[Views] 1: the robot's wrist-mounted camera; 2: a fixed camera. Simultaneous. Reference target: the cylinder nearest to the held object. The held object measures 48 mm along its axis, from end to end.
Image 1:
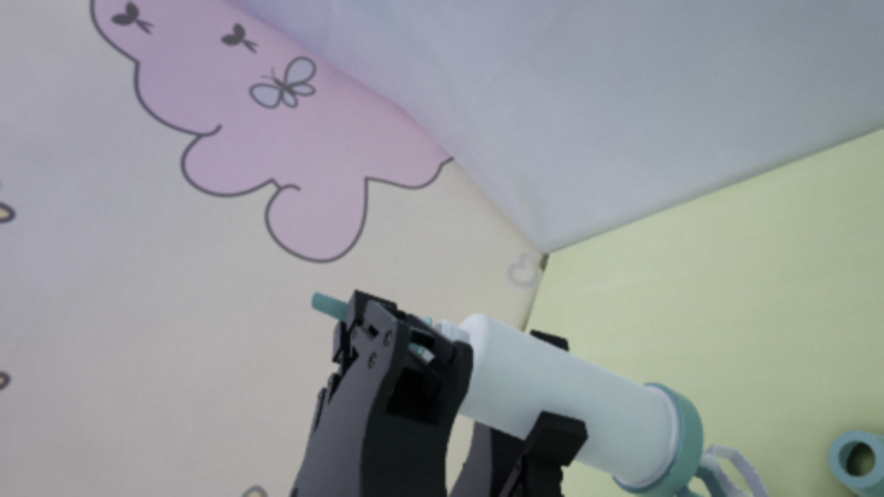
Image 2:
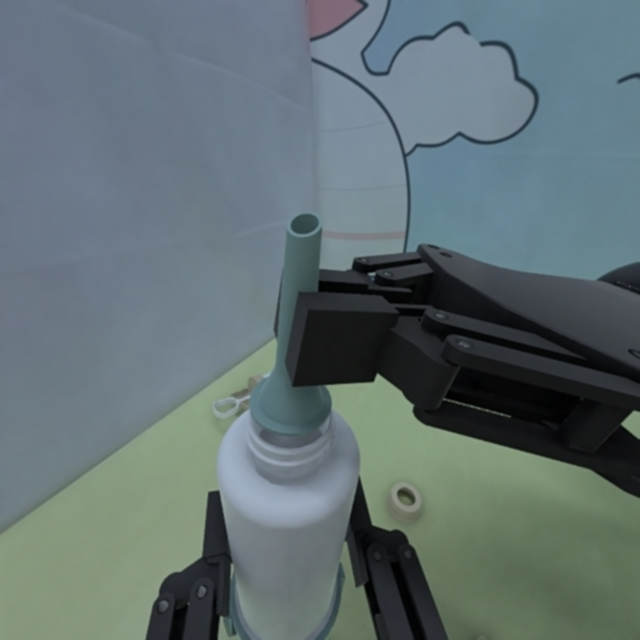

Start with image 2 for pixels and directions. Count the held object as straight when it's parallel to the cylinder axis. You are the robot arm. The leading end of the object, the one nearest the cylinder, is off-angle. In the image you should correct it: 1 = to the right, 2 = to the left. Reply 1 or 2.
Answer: 1

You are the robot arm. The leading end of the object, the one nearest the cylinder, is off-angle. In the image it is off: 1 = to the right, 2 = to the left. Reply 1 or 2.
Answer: 2

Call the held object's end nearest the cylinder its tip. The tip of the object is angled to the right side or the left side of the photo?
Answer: It is angled to the left side.
